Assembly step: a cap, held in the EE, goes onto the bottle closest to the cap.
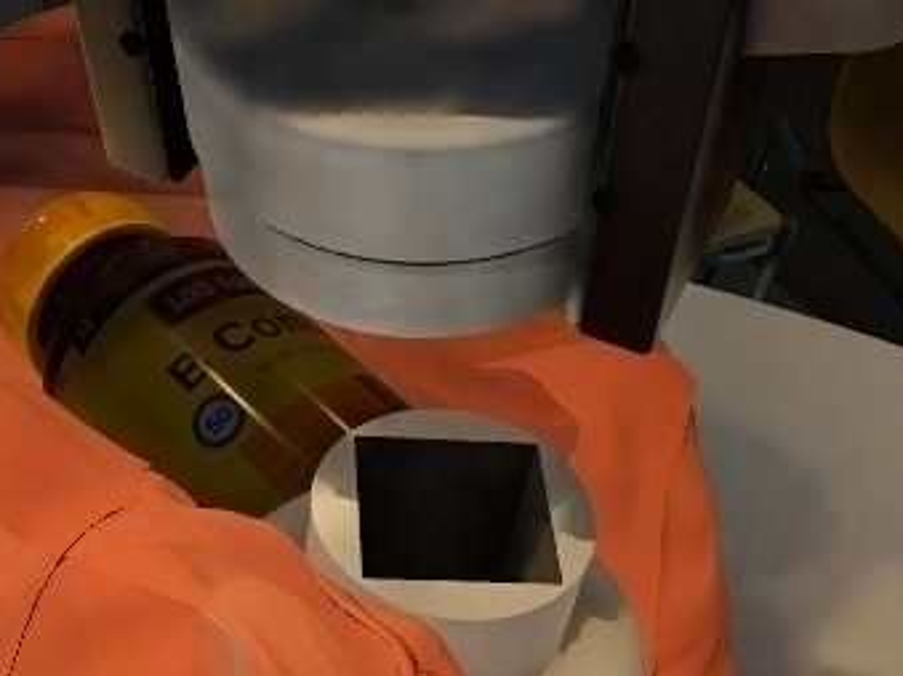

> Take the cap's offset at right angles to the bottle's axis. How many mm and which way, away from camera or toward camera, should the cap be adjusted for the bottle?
5.7 mm toward the camera.
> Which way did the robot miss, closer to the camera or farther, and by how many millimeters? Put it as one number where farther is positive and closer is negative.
+5.7 mm
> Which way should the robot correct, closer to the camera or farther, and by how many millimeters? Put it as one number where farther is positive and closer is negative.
-5.7 mm
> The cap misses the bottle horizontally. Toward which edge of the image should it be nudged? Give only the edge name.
right
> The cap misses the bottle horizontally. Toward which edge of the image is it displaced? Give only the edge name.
left
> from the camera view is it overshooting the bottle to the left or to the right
to the left
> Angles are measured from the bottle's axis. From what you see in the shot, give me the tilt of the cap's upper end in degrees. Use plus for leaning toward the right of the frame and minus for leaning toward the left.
-6.4°
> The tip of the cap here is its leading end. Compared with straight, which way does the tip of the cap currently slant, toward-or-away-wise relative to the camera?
Away from the camera
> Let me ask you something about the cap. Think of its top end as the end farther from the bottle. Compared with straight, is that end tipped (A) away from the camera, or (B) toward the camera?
B
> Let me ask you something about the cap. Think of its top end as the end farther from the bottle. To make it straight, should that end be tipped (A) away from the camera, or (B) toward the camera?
A
